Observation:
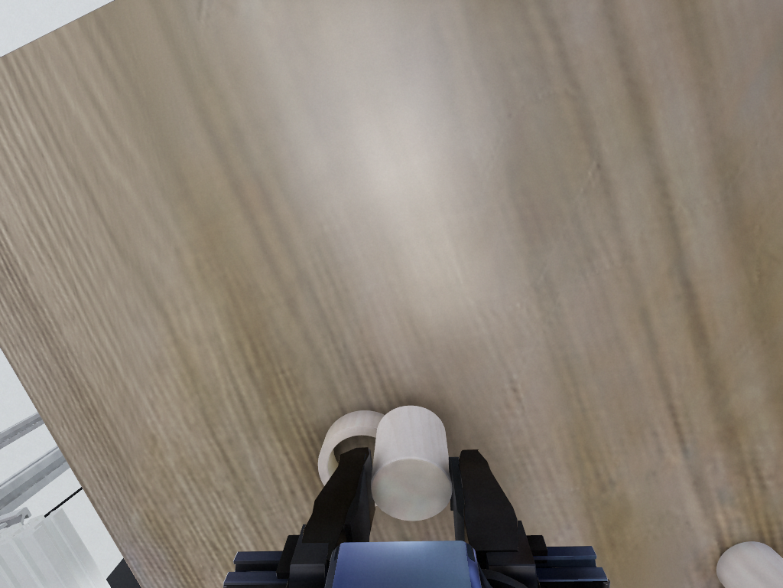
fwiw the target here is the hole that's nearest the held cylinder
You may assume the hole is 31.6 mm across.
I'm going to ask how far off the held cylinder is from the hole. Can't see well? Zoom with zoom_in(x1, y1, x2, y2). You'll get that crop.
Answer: zoom_in(270, 300, 530, 560)
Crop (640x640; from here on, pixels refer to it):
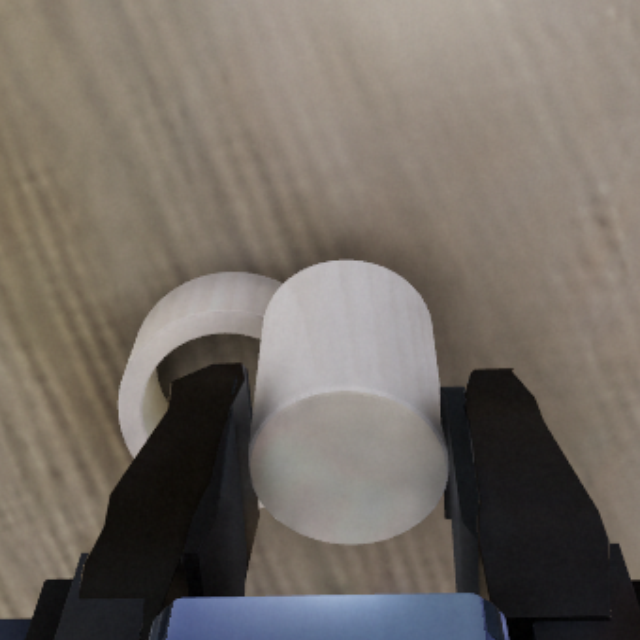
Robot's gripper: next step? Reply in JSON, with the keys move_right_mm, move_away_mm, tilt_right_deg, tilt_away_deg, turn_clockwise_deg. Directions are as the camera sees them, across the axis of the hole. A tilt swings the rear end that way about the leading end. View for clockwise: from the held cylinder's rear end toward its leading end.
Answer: {"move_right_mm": -19.5, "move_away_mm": 22.2, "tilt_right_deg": 0, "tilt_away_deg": -8, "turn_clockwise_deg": 0}
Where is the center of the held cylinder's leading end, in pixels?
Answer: (347, 331)
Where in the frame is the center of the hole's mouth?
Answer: (229, 414)
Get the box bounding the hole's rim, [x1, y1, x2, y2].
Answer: [141, 335, 316, 491]
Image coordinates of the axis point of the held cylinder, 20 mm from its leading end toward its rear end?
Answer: (347, 418)
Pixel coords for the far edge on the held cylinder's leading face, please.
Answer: (339, 399)
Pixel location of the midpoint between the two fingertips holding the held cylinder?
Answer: (347, 421)
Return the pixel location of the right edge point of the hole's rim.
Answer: (317, 423)
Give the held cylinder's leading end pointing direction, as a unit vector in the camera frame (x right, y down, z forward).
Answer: [0.04, -0.33, 0.94]
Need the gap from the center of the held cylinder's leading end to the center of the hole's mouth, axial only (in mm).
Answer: 6 mm
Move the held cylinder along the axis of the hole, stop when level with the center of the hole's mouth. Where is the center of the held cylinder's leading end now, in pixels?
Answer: (346, 313)
